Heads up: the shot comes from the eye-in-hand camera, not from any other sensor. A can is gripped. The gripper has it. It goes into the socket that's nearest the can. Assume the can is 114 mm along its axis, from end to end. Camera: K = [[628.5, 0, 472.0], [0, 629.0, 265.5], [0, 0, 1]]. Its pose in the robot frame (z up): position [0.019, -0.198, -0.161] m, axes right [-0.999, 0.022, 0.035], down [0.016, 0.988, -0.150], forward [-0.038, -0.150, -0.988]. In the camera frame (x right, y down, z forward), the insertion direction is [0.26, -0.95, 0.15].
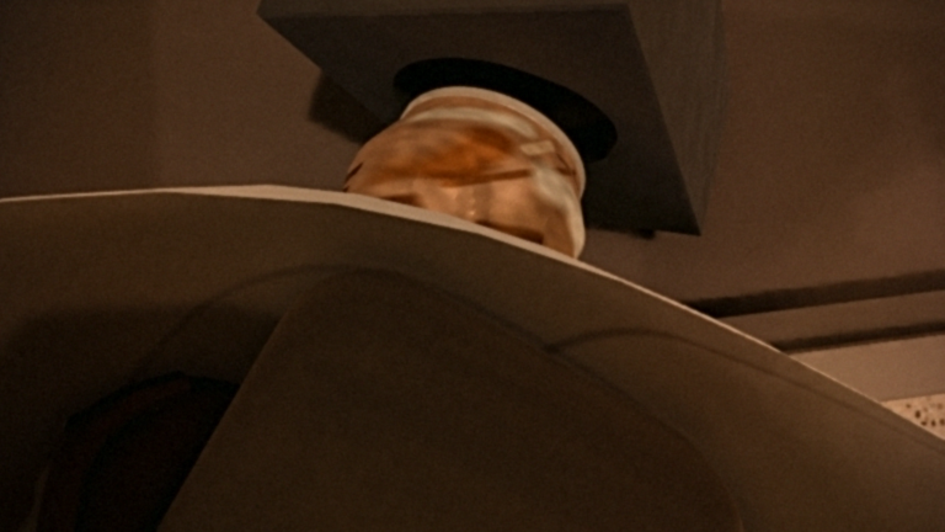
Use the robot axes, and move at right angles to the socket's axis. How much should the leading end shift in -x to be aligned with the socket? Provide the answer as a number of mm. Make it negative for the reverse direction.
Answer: 0.3
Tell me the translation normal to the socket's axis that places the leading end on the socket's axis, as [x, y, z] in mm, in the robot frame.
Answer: [-0.3, 0.1, -3.3]
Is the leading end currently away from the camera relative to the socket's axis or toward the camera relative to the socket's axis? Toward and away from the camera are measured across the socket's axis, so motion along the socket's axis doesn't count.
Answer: Toward
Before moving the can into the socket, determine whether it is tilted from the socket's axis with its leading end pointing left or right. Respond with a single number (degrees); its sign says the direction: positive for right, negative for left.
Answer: 7
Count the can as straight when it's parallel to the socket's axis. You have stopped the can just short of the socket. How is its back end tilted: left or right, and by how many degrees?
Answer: Left, 7°
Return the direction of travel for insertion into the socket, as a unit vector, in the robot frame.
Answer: [-0.28, -0.96, 0.00]
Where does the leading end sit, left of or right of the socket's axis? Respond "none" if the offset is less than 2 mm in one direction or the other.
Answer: none
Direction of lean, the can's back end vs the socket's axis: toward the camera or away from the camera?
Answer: Toward
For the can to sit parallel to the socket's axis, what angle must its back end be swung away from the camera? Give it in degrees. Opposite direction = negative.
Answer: 19
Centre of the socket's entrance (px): (503, 120)
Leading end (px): (490, 160)
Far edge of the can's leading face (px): (473, 210)
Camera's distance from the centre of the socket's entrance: 18.8 cm
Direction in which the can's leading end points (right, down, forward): [0.34, -0.82, 0.46]
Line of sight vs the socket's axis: 68 degrees
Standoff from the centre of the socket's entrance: 13.9 mm
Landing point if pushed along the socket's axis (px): (502, 115)
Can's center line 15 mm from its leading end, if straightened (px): (476, 210)
